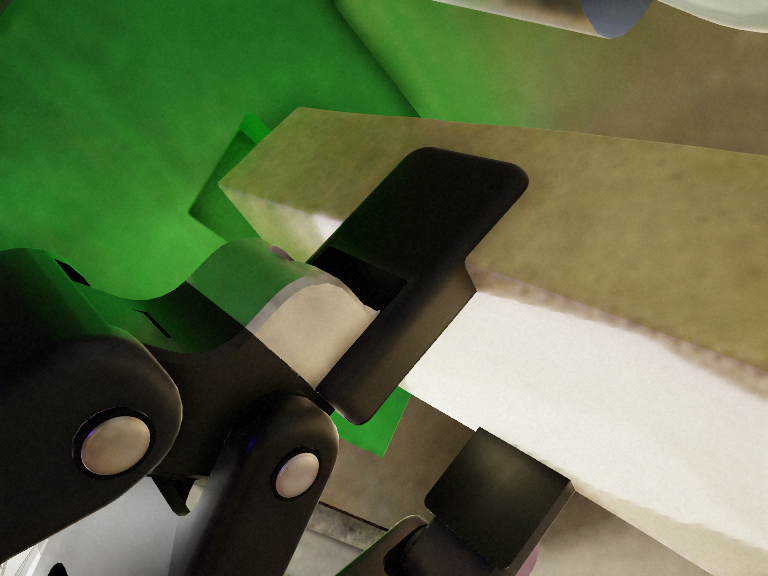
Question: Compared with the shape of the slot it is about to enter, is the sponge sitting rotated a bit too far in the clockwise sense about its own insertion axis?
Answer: Yes
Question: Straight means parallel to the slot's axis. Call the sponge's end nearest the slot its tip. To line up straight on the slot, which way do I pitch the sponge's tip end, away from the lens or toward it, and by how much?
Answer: Toward the lens, 2°
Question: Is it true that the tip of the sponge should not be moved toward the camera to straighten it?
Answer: No
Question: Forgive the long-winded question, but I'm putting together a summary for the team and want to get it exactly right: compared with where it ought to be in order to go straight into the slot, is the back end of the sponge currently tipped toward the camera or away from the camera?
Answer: Toward
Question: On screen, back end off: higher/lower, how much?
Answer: Lower, 8°
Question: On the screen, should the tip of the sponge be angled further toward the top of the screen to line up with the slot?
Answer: No
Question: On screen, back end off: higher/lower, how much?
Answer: Lower, 8°
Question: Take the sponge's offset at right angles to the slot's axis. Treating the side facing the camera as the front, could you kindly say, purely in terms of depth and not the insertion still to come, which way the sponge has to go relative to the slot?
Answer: Toward the back
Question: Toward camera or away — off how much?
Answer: 4.3 mm toward the camera.
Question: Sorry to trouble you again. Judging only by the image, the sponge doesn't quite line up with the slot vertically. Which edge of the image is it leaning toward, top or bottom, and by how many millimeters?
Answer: Bottom, 1.4 mm
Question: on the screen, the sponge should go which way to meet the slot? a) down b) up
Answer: b
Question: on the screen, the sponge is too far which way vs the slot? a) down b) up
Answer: a
